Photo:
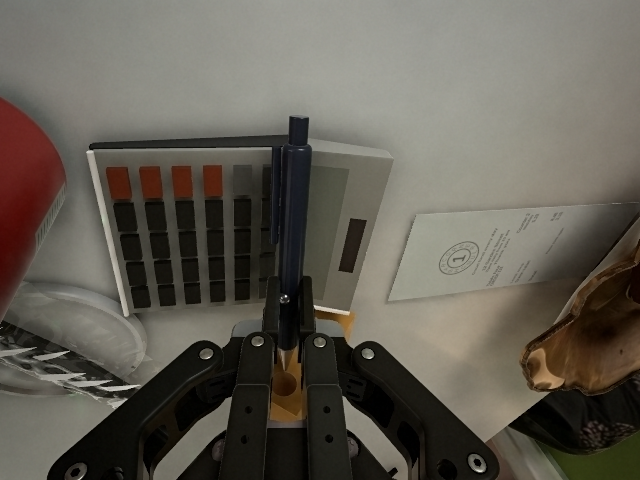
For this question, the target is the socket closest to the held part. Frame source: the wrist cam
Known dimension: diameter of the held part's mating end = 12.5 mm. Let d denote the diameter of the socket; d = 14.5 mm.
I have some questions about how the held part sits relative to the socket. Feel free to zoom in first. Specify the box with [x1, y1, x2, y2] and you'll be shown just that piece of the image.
[230, 300, 360, 430]
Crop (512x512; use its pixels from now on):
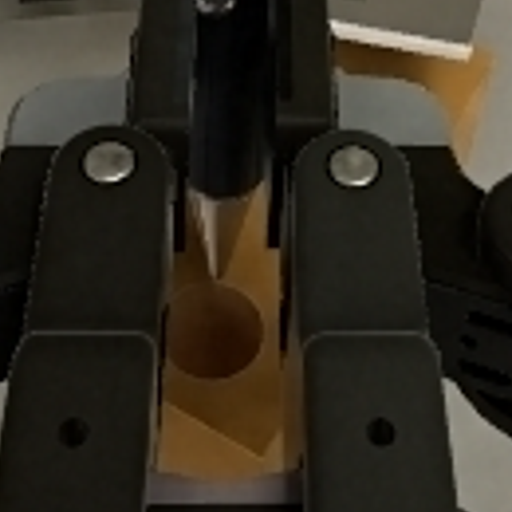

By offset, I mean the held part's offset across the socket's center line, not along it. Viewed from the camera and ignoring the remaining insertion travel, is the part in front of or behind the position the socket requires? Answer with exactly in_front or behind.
behind

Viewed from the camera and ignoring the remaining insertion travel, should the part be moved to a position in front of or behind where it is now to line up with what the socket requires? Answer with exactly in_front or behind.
in_front

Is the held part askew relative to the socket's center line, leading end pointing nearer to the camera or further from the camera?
Nearer

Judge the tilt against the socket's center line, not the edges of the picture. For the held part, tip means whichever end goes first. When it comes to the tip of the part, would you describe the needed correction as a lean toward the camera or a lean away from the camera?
Away
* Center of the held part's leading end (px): (217, 275)
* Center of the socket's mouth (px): (212, 330)
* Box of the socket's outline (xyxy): [160, 284, 263, 379]
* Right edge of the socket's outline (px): (263, 334)
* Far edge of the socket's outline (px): (216, 283)
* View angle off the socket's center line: 30.2°
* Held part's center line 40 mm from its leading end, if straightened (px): (235, 97)
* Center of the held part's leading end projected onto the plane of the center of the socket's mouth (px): (217, 279)
